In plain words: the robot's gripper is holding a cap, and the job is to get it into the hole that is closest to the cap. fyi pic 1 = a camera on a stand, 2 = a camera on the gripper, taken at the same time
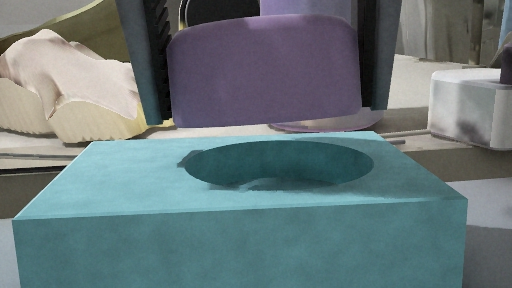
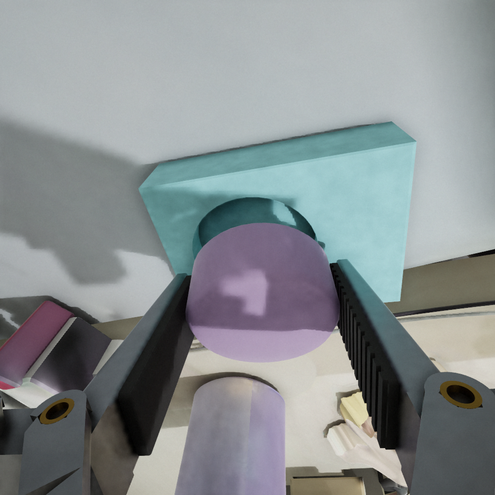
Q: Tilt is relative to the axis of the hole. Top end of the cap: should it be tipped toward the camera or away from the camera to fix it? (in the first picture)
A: toward
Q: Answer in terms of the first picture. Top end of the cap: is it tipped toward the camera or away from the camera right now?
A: away
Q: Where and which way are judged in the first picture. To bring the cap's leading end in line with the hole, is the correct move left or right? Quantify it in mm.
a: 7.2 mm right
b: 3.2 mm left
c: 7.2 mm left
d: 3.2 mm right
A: d
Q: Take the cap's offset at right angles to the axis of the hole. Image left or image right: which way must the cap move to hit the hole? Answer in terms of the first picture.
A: Image right
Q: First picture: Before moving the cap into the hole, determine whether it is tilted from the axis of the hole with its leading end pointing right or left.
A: Right
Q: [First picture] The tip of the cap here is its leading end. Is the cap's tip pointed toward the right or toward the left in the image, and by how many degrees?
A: Toward the right, 4°
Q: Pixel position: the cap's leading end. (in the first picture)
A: [267, 119]
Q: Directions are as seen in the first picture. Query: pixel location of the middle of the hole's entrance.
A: [278, 161]
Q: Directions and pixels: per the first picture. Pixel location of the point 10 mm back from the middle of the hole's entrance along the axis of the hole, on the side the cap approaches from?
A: [278, 128]
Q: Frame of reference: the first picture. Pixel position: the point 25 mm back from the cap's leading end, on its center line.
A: [260, 35]
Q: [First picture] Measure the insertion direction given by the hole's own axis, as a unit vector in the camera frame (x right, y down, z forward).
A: [0.02, 0.97, 0.23]
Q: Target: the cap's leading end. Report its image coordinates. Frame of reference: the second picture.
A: [260, 273]
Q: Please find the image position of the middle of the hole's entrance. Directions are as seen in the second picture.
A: [254, 254]
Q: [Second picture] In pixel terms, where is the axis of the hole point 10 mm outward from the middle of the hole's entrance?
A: [253, 268]
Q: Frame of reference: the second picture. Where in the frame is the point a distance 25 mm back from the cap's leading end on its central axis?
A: [262, 324]
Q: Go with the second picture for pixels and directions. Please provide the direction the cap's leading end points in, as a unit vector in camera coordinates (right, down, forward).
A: [0.00, -0.68, 0.73]
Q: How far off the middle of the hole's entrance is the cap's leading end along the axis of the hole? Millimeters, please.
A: 12.9 mm
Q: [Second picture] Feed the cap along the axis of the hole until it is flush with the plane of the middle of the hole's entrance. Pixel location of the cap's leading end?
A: [261, 254]
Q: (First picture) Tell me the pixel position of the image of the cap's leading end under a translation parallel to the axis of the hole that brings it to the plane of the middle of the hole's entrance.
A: [268, 160]
